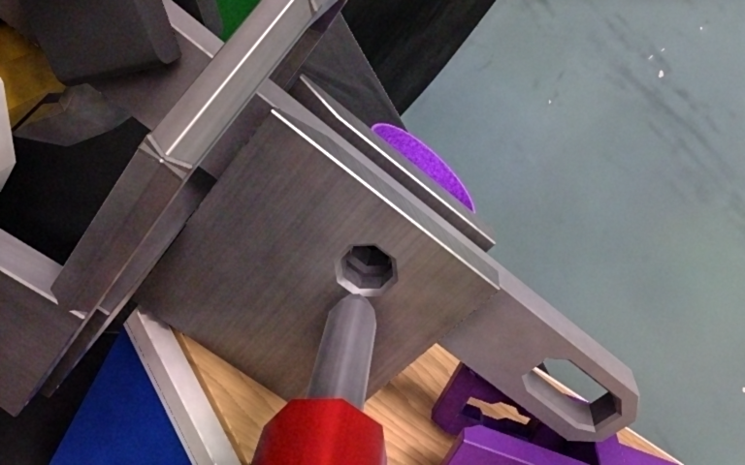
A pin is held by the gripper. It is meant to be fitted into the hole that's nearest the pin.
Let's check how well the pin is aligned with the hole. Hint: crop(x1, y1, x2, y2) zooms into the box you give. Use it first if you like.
crop(230, 200, 470, 440)
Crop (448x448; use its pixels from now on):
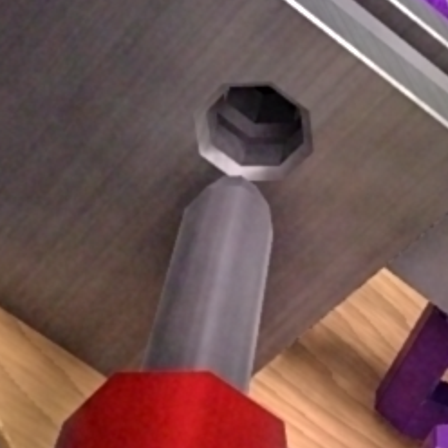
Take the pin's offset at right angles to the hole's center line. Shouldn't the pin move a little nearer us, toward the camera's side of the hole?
Yes
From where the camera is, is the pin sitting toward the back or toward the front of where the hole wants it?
back
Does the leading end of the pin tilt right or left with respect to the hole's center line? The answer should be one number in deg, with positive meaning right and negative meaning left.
-2
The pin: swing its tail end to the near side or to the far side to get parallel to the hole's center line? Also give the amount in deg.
far side, 2°
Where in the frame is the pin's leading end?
(235, 192)
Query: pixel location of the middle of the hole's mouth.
(254, 132)
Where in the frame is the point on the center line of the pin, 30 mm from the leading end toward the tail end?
(186, 418)
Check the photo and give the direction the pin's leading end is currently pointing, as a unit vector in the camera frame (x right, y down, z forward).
[0.10, -0.46, 0.88]
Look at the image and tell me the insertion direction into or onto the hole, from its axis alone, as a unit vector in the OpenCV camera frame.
[0.13, -0.49, 0.86]
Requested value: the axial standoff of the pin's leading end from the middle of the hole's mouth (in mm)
1.3 mm
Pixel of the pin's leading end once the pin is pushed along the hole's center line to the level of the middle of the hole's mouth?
(237, 184)
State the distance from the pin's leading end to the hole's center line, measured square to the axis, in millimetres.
6.5 mm
